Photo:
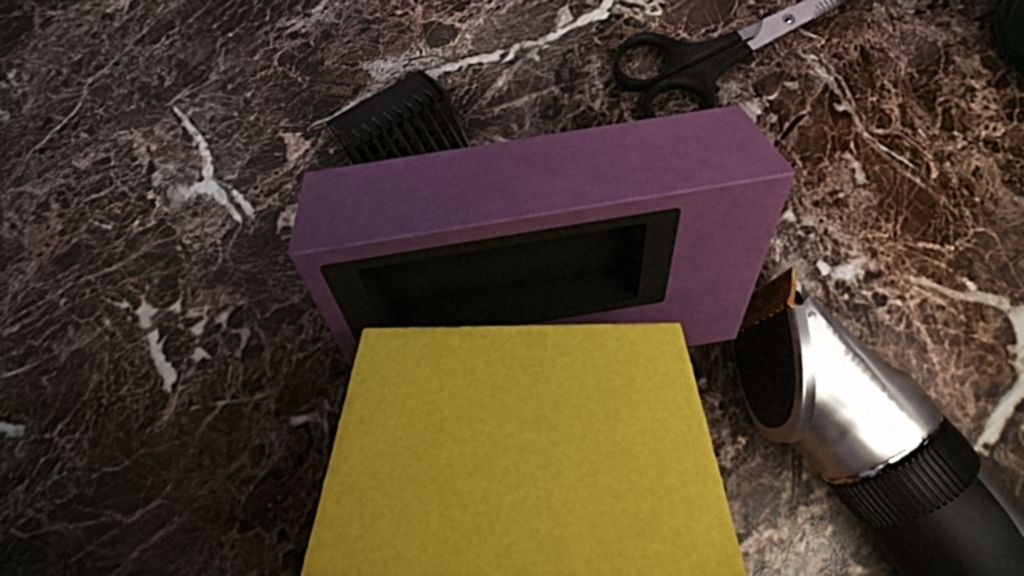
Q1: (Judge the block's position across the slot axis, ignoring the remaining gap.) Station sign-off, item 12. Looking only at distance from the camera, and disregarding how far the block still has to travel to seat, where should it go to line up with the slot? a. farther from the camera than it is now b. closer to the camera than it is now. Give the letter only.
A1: b
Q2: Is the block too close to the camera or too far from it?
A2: Too far
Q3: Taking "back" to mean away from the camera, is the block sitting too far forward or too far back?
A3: too far back
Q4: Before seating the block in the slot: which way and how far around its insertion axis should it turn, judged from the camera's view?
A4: counterclockwise 3°
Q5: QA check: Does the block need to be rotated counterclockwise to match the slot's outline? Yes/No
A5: Yes
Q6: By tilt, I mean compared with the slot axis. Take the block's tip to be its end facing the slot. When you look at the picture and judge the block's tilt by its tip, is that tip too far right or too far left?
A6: The tip is too far right.
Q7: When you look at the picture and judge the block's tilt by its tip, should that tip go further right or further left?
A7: The tip should go further left.
